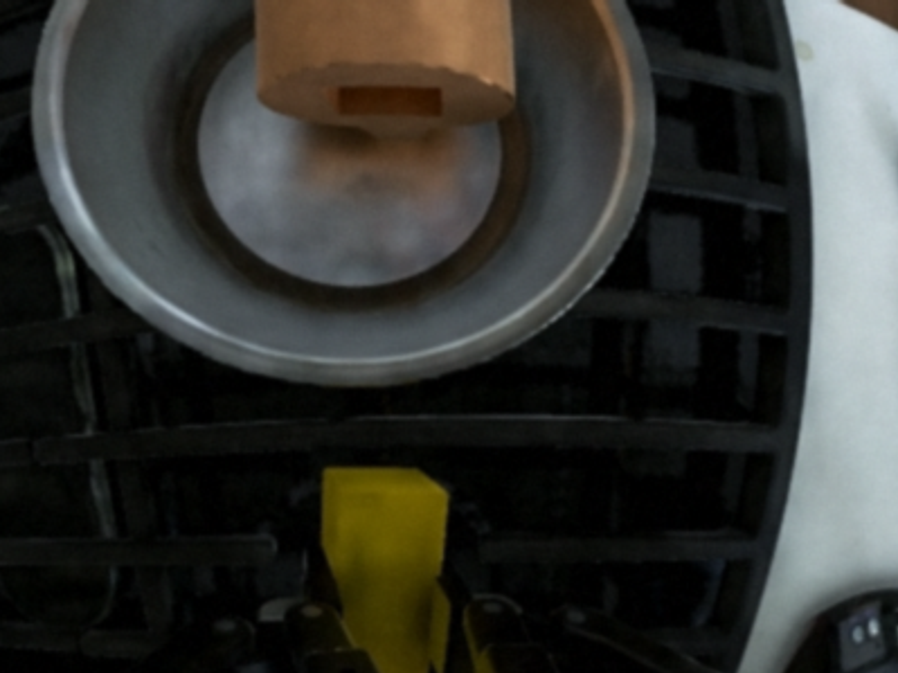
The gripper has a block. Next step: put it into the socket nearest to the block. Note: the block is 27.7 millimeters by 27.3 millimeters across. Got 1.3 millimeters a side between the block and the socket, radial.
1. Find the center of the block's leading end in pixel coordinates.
(382, 478)
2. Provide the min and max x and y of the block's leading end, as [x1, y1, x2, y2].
[322, 466, 449, 492]
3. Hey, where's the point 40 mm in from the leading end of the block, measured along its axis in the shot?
(373, 619)
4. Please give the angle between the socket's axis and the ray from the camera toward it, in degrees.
74.3°
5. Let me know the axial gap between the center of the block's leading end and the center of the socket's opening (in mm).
100.0 mm
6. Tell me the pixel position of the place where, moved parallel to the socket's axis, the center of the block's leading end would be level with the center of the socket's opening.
(391, 78)
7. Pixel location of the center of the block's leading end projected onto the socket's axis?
(378, 453)
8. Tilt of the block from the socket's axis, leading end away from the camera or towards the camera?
away
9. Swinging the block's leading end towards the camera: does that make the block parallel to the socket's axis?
yes
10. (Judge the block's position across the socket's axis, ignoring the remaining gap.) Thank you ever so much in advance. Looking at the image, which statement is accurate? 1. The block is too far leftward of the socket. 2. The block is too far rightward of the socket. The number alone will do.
2
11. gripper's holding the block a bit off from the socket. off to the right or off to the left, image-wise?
to the right
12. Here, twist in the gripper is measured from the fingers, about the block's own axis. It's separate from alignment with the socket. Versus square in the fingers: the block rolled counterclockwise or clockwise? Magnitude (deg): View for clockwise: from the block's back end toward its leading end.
clockwise, 2.9°
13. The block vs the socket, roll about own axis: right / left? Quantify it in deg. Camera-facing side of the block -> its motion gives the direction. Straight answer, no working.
right, 18.0°
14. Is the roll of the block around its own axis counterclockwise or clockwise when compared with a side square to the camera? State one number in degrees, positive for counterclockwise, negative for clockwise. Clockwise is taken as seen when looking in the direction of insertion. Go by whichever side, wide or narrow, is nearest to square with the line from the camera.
-13.6
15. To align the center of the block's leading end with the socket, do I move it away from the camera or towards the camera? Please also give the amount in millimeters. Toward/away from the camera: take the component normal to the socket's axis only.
Unclear from this view: somewhere between 20.0 mm away and 30.0 mm away. A closer look or another angle would help.
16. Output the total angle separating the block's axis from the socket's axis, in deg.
6.3°
